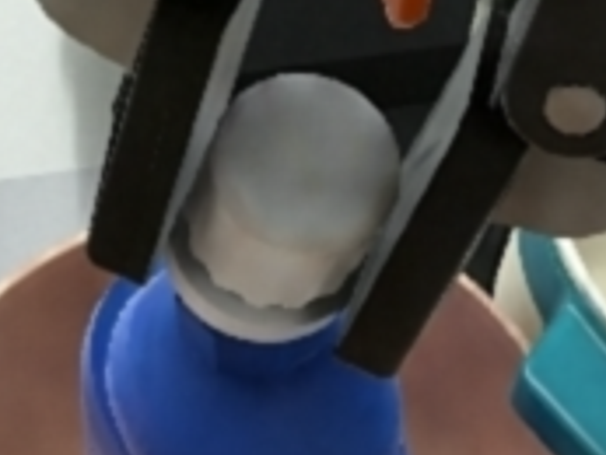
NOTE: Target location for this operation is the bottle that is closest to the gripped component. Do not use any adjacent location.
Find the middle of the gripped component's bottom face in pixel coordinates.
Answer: [265, 242]
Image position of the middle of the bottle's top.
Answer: [253, 275]
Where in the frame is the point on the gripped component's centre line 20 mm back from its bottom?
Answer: [301, 177]
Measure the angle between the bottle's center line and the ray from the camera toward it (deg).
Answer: 35.7°
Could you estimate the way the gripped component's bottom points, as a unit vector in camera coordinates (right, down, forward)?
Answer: [-0.26, 0.34, 0.90]
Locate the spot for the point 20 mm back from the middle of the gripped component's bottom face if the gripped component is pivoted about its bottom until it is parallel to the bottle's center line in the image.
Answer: [266, 125]
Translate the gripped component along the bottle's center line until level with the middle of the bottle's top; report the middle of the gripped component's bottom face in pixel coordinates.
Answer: [265, 280]
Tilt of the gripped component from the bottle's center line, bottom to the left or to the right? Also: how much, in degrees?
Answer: Left, 10.0°
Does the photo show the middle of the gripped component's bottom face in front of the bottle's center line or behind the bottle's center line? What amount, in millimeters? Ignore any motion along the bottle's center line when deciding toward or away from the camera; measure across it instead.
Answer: In front, 1 mm
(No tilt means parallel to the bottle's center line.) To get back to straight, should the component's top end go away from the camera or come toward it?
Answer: Away
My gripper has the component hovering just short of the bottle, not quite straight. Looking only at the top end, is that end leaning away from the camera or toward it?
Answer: Toward the camera.
